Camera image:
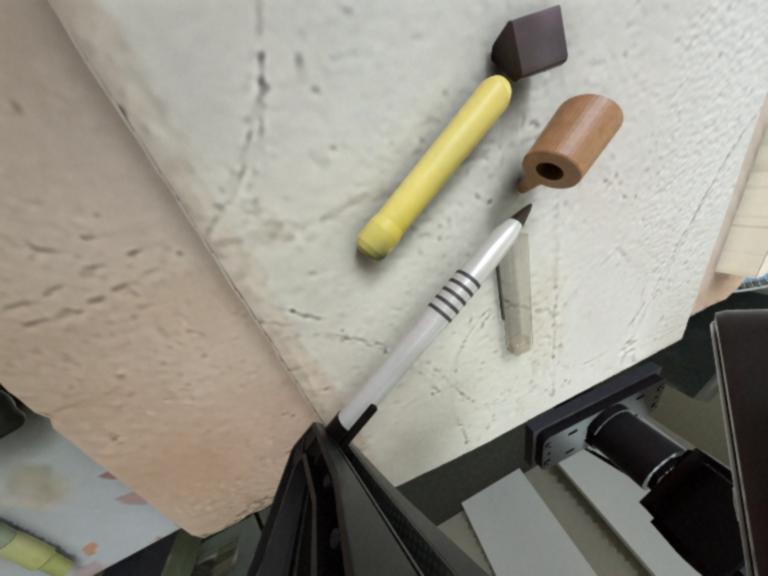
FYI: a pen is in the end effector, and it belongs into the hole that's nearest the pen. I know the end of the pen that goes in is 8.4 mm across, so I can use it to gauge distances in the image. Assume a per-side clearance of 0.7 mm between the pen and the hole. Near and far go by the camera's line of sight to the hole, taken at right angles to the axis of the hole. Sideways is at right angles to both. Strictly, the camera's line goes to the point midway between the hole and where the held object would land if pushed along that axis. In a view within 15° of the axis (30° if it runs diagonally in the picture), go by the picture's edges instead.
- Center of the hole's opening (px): (549, 171)
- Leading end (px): (531, 204)
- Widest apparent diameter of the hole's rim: 29 px
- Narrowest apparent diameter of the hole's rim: 16 px
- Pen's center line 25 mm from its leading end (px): (488, 255)
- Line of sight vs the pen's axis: 56°
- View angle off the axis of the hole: 61°
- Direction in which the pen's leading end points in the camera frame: [0.65, -0.76, 0.00]
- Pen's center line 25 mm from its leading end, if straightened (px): (490, 260)
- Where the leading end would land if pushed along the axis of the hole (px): (553, 173)
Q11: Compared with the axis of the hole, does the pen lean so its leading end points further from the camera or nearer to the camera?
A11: Further
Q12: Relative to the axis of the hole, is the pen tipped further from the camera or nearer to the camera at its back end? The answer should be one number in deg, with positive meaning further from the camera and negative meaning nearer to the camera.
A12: -11
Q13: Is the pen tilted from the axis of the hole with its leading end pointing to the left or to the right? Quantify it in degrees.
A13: 4° right
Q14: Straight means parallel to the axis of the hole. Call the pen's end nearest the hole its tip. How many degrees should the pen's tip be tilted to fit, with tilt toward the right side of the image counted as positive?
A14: -4°
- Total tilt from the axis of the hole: 12°
